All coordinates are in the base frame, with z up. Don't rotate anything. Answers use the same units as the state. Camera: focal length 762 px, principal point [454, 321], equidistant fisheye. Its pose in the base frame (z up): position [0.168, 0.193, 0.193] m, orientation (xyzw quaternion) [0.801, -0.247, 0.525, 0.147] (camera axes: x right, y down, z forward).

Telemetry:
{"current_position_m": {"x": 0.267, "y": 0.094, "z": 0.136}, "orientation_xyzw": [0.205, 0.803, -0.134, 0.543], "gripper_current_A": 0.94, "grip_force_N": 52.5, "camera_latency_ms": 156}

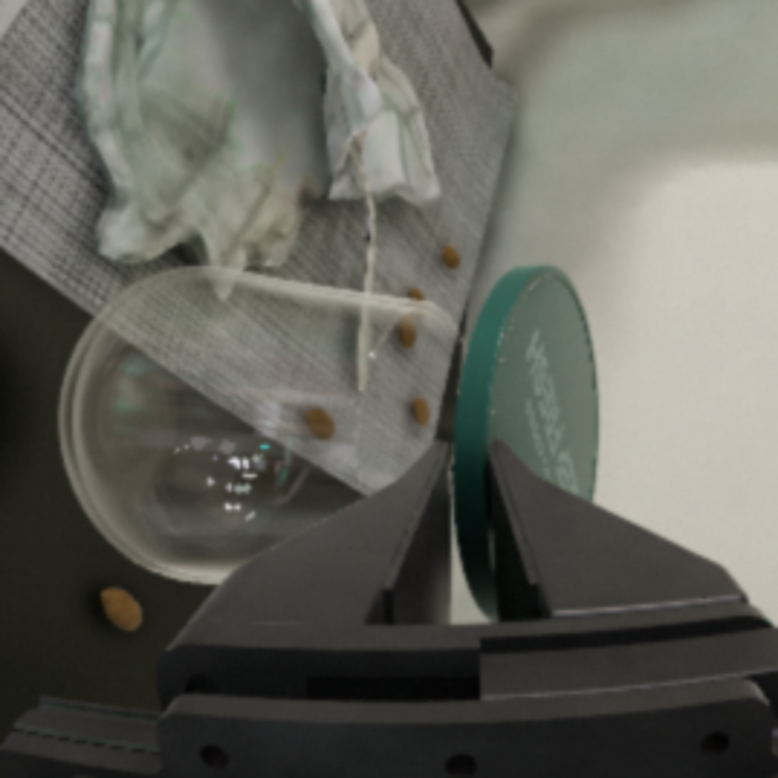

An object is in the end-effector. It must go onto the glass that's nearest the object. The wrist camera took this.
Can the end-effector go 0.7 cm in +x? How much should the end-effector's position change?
{"x": 0.007, "y": 0.000, "z": 0.000}
